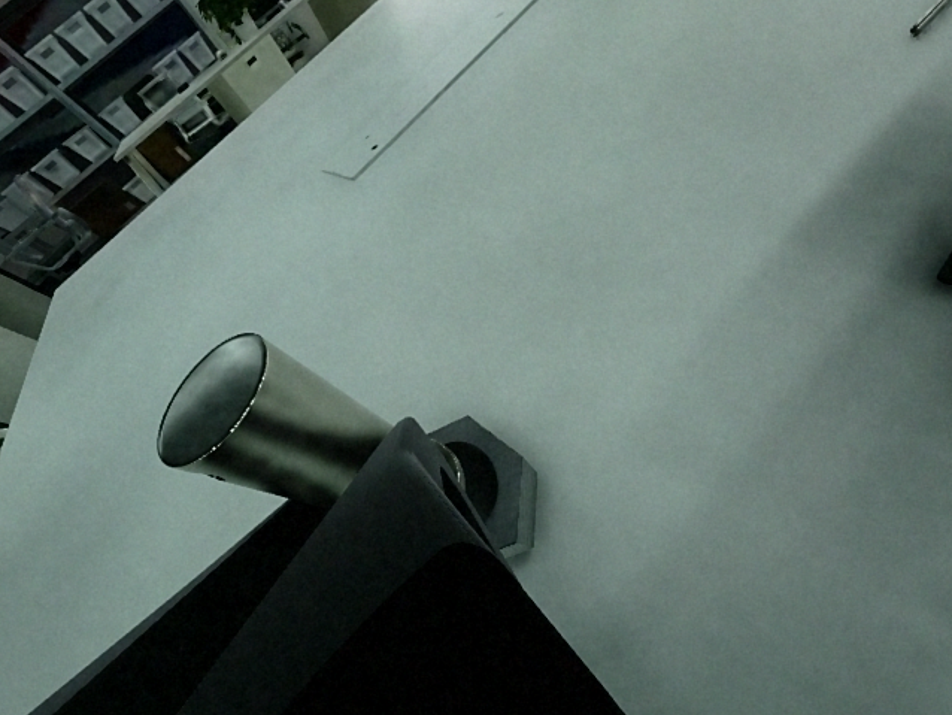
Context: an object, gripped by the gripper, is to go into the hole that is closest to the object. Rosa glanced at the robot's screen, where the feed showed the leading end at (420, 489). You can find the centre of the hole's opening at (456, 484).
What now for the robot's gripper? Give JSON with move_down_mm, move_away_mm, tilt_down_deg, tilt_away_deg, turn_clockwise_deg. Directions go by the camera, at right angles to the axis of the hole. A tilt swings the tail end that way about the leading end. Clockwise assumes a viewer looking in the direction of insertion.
{"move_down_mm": -5.2, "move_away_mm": -0.5, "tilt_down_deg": 1, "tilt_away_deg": -1, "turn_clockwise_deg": 0}
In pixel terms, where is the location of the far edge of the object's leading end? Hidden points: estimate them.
(384, 471)
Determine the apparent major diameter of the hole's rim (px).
93 px
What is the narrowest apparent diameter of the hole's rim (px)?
79 px
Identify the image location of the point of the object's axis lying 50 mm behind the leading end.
(284, 426)
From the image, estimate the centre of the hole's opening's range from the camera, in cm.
12.0 cm
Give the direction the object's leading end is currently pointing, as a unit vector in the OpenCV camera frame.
[0.45, 0.55, 0.70]
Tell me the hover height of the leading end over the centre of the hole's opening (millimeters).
20.6 mm
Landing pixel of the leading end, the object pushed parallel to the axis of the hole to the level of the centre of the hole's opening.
(449, 501)
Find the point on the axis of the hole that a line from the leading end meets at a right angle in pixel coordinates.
(428, 470)
